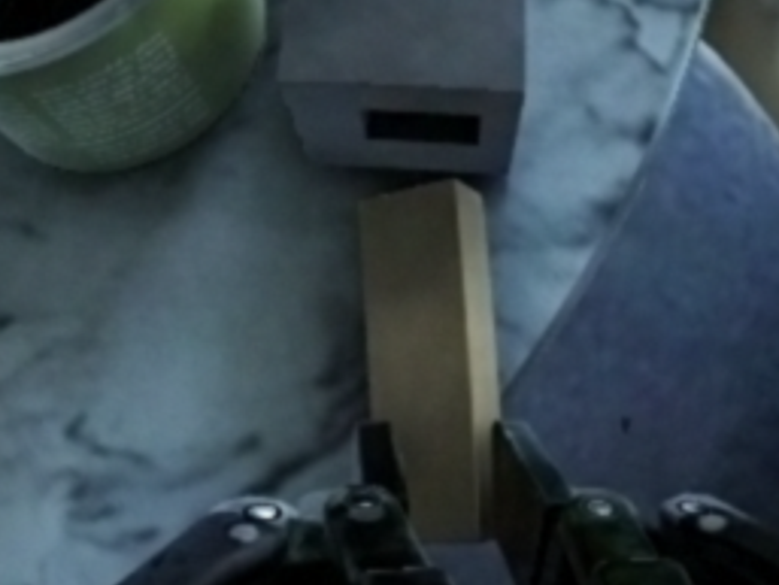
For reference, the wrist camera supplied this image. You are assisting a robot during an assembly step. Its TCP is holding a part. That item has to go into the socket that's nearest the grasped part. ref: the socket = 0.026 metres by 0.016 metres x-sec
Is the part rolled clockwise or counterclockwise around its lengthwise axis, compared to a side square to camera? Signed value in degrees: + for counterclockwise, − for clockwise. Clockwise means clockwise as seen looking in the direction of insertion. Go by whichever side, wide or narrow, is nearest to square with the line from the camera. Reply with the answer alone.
26.5

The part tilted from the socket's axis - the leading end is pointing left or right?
Left

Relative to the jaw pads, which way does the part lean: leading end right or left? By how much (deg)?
Left, 3.3°

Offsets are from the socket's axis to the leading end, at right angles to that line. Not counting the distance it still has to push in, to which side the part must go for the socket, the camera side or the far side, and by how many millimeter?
To the camera side, 7.8 mm.

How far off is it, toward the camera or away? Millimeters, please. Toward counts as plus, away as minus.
-7.8 mm

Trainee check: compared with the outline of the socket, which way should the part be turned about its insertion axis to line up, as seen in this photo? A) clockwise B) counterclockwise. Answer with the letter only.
A
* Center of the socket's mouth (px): x=421, y=127
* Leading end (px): x=419, y=197
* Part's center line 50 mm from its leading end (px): x=435, y=421
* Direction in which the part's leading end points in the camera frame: [-0.04, -0.99, 0.13]
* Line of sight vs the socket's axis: 65.7°
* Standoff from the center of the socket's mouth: 13.6 mm
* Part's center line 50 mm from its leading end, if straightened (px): x=402, y=420
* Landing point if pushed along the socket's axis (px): x=423, y=141
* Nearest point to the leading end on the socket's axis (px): x=417, y=184
